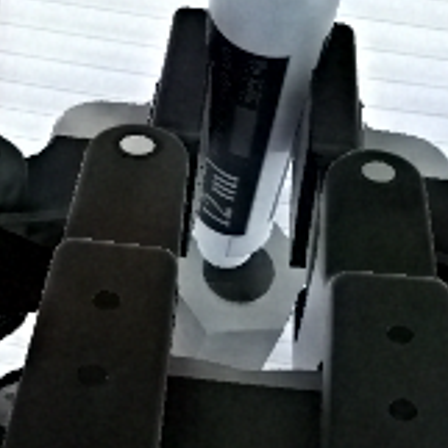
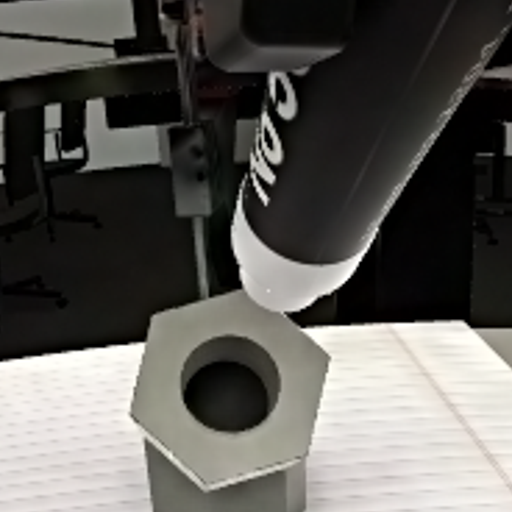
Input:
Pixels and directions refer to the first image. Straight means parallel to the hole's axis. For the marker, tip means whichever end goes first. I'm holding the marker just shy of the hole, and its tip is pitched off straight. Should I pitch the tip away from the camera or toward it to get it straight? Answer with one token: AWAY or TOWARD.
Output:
TOWARD

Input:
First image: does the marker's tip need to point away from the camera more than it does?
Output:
no

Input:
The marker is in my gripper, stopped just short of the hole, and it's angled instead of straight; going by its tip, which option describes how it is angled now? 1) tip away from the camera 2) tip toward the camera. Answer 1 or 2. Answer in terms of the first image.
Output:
1

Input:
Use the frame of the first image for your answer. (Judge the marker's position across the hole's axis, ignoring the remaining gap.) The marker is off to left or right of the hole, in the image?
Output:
Left

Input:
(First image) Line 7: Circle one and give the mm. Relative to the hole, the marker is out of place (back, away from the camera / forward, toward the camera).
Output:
Forward, toward the camera, 12 mm

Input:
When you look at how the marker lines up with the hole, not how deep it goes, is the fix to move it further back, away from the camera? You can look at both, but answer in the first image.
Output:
Yes

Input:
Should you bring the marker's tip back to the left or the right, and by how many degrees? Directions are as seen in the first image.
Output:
The left, 2.6°
